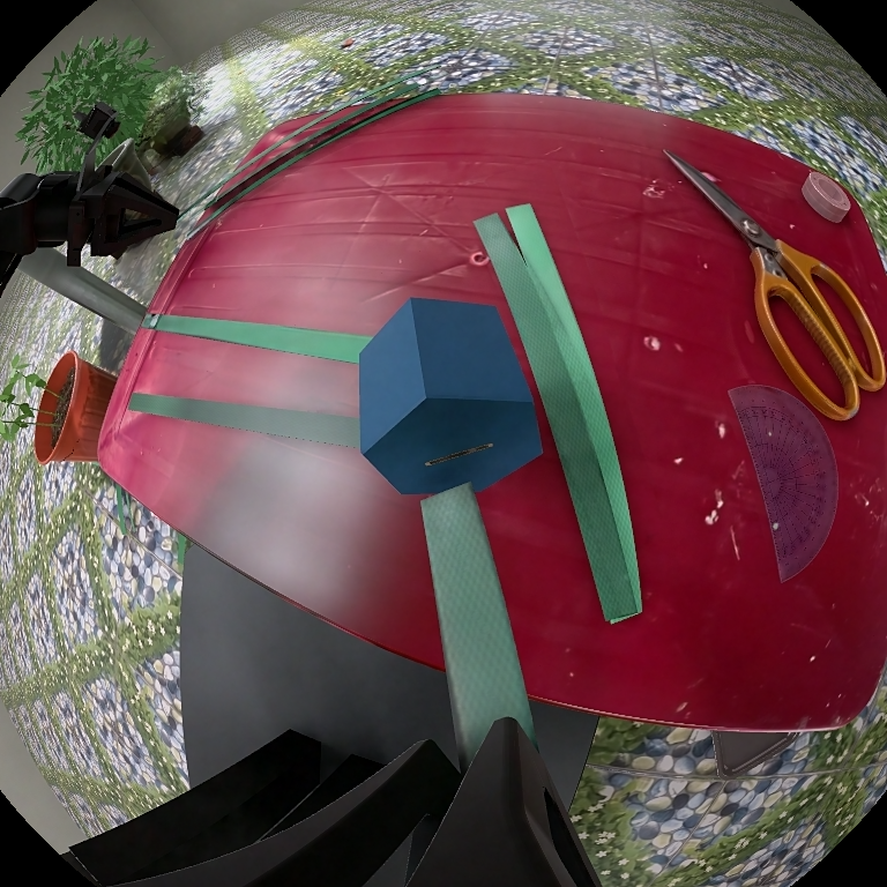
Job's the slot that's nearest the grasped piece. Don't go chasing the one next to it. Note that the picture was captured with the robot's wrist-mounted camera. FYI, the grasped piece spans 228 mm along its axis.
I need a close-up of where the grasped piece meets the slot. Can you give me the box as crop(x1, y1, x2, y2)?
crop(280, 430, 590, 740)
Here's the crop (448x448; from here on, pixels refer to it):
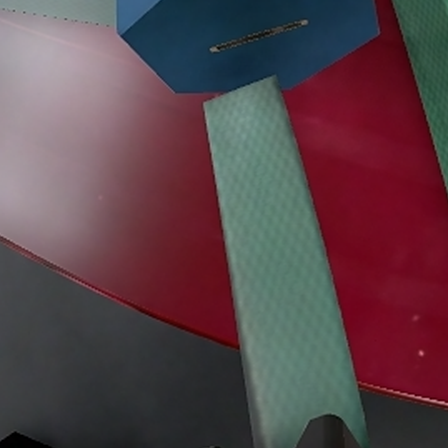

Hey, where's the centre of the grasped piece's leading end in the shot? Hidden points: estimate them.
(239, 87)

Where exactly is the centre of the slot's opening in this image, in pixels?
(258, 35)

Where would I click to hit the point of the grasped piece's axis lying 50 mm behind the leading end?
(279, 328)

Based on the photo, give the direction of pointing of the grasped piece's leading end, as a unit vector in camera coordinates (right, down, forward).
[-0.12, -0.65, 0.75]

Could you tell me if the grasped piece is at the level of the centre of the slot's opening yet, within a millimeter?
No

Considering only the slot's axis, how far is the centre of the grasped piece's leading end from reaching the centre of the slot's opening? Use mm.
5.8 mm

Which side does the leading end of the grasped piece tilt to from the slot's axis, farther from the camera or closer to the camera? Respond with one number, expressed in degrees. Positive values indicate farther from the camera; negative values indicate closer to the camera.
+14.6

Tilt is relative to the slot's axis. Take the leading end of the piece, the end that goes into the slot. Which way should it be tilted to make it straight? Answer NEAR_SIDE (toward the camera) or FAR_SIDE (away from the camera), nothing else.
NEAR_SIDE

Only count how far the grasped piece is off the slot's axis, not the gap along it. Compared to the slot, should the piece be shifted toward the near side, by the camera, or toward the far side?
Toward the near side, 8.9 mm.

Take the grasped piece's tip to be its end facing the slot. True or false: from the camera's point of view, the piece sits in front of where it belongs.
False

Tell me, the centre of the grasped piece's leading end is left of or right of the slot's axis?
Left

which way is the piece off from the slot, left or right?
left
